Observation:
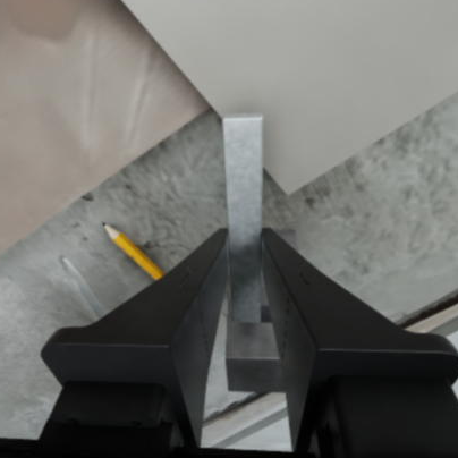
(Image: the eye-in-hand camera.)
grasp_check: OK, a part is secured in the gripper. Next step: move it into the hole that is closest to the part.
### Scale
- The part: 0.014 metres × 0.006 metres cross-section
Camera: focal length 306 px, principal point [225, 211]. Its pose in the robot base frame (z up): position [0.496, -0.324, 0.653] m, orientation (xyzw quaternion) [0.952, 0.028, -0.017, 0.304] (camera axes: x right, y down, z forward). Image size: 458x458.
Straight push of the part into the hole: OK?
Not yet. Tilt the part's tail end 6° nearer to the camera, pivoting on its leading end. Twist it 2° anticlockwise, as seen from its tail end. Move the part 5.1 mm to the right and 6.4 mm further from the camera. Then guide it straight in.

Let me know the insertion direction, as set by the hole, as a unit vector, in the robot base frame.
[0.10, -1.00, 0.00]

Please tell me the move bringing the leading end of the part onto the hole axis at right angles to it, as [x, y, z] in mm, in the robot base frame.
[5.2, 0.5, -6.3]

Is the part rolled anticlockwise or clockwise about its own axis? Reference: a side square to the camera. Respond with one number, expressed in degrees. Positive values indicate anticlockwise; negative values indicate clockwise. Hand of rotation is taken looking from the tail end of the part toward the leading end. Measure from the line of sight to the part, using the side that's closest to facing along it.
-3

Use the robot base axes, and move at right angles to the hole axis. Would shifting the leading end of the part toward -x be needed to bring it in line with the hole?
no
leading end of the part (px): [246, 318]
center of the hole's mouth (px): [256, 313]
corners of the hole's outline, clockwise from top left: [239, 305], [273, 305], [275, 322], [238, 322]
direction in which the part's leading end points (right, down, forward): [0.05, 0.87, 0.49]
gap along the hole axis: 4.6 mm
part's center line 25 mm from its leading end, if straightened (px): [245, 284]
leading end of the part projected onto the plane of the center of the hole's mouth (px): [246, 324]
